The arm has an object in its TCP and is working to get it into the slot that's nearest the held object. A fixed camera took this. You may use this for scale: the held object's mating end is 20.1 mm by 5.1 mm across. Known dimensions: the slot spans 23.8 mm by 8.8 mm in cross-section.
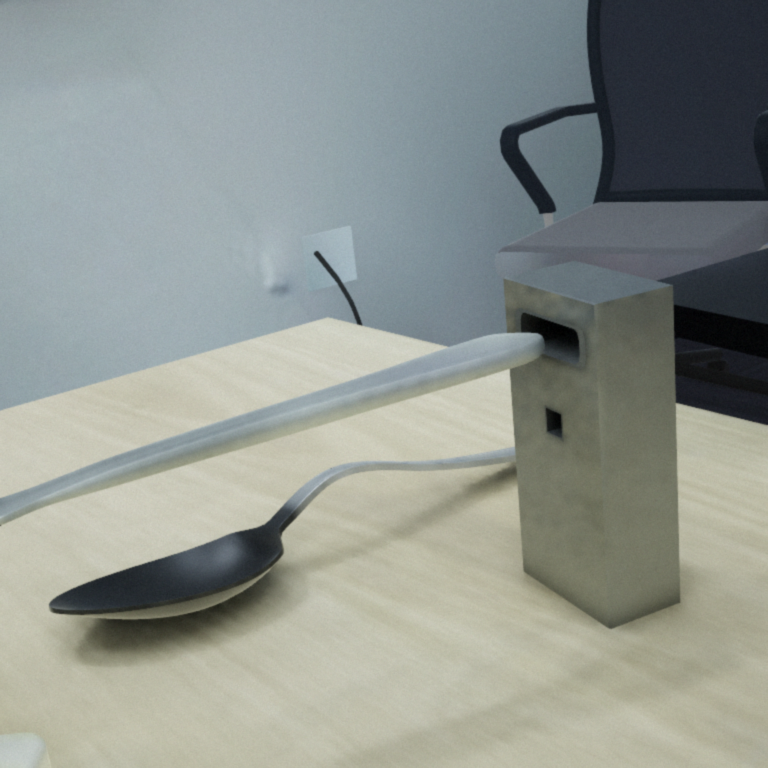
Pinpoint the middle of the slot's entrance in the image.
(549,338)
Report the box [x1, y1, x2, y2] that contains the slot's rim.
[519, 311, 580, 367]
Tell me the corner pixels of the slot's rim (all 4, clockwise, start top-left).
(519,311), (578,330), (580,367), (522,345)
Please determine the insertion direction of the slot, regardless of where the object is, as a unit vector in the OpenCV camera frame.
[0.89, -0.23, 0.41]
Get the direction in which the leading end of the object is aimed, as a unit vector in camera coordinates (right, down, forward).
[0.88, -0.27, 0.38]
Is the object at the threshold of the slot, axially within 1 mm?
no
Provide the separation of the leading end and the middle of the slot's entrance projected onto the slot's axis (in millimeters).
3.2
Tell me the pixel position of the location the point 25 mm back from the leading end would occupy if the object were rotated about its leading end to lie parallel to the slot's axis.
(445,363)
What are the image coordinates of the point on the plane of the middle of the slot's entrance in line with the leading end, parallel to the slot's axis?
(549,336)
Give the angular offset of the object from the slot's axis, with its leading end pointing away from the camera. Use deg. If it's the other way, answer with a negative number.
-1
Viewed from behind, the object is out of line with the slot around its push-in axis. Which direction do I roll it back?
Clockwise
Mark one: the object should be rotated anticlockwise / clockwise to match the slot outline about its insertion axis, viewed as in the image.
clockwise
